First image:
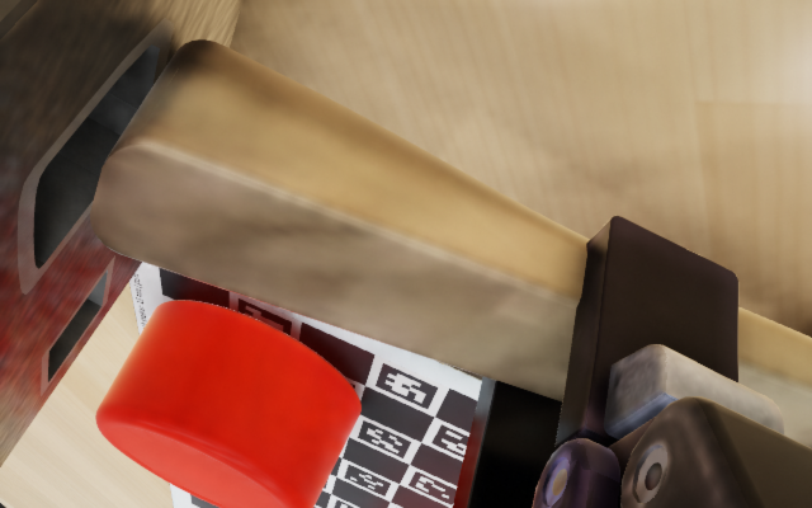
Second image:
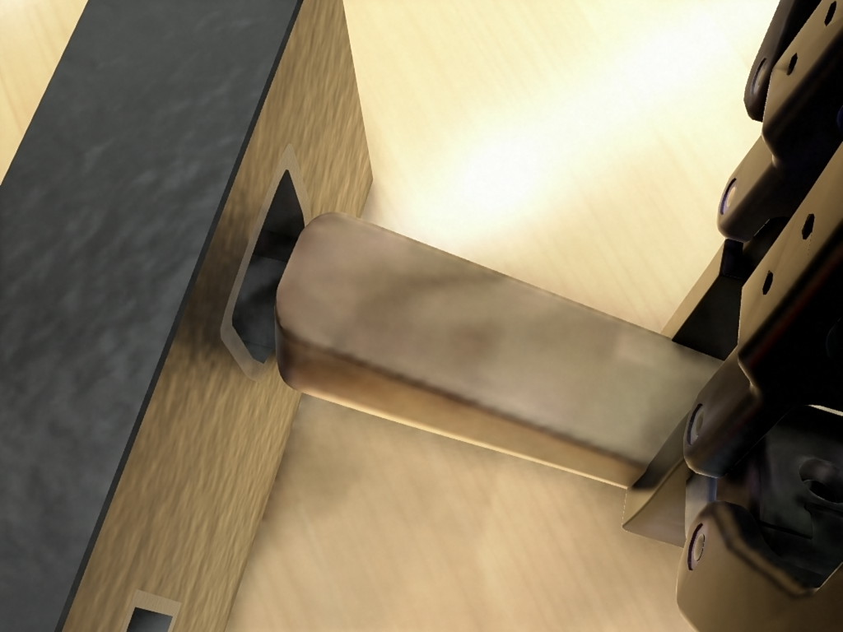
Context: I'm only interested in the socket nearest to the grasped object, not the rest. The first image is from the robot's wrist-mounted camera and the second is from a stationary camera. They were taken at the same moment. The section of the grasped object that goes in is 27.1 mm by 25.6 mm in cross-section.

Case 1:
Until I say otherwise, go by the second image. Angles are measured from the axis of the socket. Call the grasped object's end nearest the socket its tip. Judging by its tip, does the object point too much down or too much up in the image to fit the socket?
up

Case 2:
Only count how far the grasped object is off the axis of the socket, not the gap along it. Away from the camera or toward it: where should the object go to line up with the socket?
Toward it

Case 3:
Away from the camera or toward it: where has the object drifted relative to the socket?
Away from it

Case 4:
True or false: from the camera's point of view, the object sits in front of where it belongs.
False

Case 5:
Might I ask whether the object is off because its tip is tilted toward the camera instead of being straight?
Yes

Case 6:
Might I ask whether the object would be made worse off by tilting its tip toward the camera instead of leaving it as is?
Yes

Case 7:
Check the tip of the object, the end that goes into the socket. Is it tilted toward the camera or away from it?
Toward the camera

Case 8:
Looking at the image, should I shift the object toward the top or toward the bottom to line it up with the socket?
Shift it toward the top of the image.

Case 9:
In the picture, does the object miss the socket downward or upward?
It misses downward in the picture.
